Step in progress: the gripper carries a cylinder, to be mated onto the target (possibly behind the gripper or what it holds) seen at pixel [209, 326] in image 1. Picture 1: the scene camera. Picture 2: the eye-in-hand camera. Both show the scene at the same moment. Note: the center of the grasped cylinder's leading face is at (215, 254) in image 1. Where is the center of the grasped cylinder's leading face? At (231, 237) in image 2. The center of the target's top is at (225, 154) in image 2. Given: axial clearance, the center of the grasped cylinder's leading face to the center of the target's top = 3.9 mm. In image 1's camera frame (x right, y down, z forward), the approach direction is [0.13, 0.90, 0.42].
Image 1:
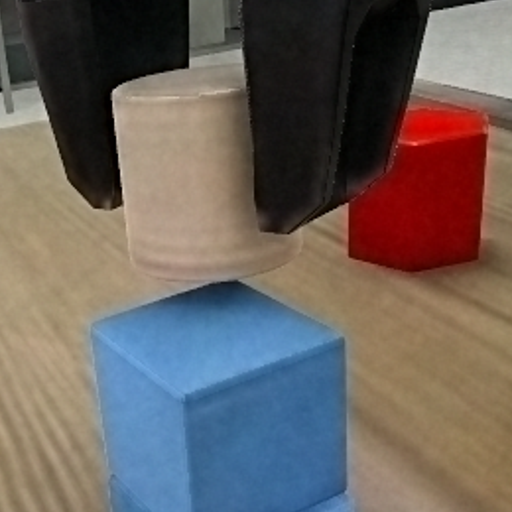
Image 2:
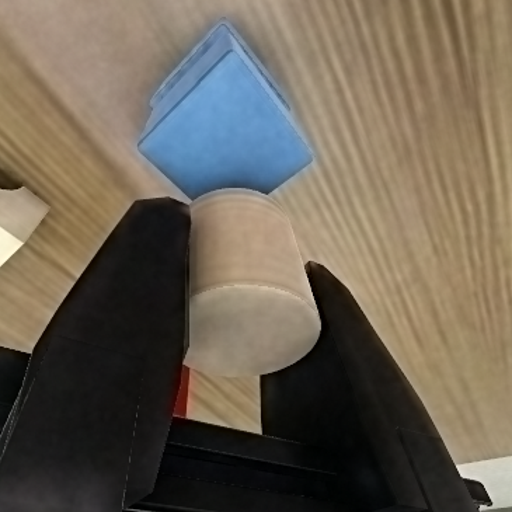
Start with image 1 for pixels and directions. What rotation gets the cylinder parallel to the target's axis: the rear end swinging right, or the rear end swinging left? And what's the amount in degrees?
Right, 1°
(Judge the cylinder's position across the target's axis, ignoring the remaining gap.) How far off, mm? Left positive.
-2 mm
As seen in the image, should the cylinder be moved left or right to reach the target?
Left
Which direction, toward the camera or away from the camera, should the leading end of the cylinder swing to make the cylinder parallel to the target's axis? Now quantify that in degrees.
Away, 3°
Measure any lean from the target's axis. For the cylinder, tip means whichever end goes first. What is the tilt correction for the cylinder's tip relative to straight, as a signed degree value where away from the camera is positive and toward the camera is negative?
+3°
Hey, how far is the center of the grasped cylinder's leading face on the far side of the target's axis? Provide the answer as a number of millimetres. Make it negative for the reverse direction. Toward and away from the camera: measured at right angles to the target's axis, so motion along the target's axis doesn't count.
20
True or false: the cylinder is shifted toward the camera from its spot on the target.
False
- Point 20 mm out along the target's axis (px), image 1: (201, 202)
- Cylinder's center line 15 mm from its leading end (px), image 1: (208, 167)
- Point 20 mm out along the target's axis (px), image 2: (228, 200)
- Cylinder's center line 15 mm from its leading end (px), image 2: (235, 281)
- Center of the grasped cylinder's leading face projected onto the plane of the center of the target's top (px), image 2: (230, 228)
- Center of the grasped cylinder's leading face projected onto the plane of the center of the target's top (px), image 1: (216, 275)
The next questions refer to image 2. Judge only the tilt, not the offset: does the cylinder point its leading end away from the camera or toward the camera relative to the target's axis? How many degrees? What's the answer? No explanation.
Toward, 3°
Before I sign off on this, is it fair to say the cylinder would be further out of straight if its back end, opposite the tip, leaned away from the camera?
Yes
